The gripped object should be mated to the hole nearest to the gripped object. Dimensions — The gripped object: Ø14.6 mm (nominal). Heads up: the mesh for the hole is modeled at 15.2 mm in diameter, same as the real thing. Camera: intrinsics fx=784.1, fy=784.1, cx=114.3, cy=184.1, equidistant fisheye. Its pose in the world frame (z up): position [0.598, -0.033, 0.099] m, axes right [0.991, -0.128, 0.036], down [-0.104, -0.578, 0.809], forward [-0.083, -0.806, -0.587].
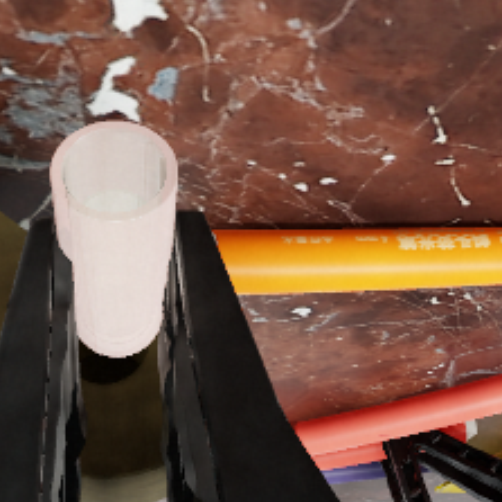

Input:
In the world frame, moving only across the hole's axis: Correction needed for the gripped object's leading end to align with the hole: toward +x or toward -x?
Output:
-x

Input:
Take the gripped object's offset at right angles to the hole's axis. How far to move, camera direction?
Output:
2 mm away from the camera.

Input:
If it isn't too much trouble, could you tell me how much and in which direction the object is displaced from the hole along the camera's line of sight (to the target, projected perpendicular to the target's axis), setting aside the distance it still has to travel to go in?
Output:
2 mm toward the camera

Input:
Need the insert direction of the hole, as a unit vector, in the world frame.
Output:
[-0.11, -0.99, 0.00]

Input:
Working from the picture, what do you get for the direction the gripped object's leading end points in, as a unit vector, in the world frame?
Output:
[-0.12, -0.99, 0.00]

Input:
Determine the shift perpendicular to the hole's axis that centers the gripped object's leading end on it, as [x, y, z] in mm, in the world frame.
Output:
[-2.4, 0.3, -1.7]

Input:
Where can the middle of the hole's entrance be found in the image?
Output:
[103, 341]

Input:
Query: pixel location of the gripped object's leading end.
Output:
[116, 313]

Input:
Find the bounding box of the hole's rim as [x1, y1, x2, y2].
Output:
[58, 301, 149, 383]

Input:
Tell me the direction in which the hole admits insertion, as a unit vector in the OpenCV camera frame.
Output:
[0.02, 0.59, 0.81]

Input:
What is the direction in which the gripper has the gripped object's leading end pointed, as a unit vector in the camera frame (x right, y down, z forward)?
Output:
[0.01, 0.59, 0.81]

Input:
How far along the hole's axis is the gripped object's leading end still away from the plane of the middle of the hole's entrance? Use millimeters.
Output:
13 mm

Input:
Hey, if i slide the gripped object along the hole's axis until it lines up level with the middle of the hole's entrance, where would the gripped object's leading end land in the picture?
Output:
[118, 349]

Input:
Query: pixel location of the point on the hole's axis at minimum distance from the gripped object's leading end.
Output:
[100, 304]
